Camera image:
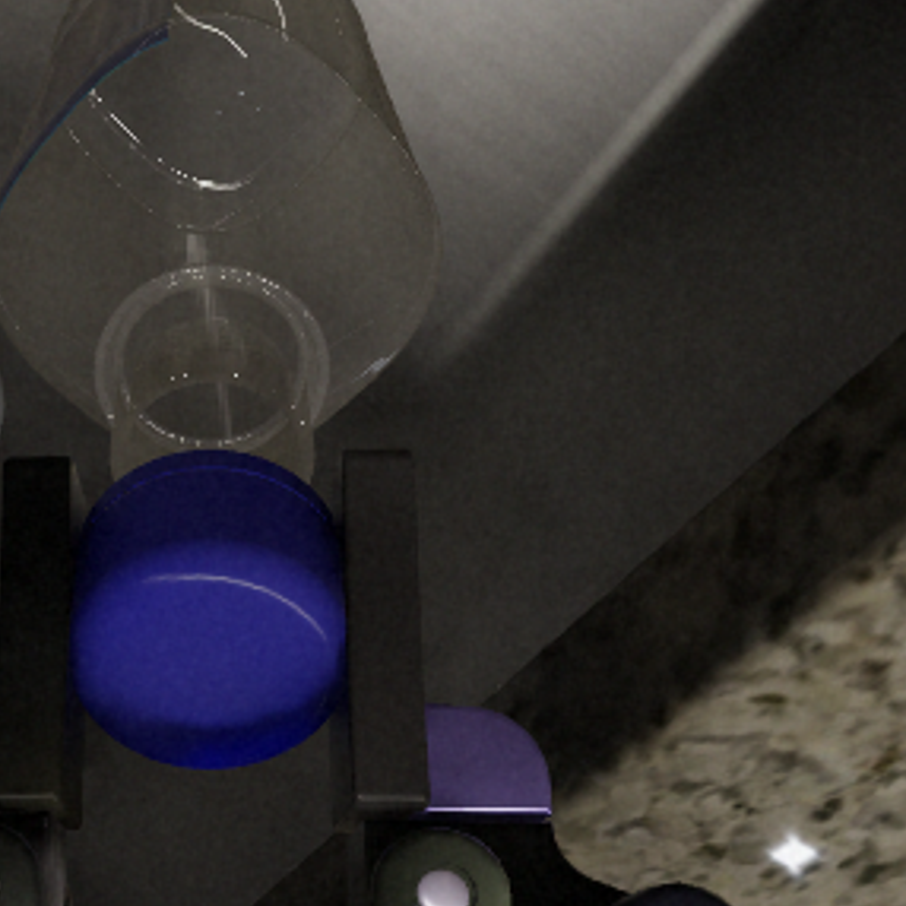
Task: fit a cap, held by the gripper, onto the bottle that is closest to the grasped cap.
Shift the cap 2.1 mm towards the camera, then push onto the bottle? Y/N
No. Tilt the cap's tail end 4 deg away from the camera, pivoting on its leading end. Then make that move, and slide it straight on.
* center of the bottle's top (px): (211, 460)
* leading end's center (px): (209, 565)
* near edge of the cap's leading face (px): (208, 447)
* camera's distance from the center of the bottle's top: 14.4 cm

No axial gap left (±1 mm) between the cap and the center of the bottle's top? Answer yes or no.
no
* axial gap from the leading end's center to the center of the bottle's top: 18.3 mm
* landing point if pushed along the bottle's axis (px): (208, 475)
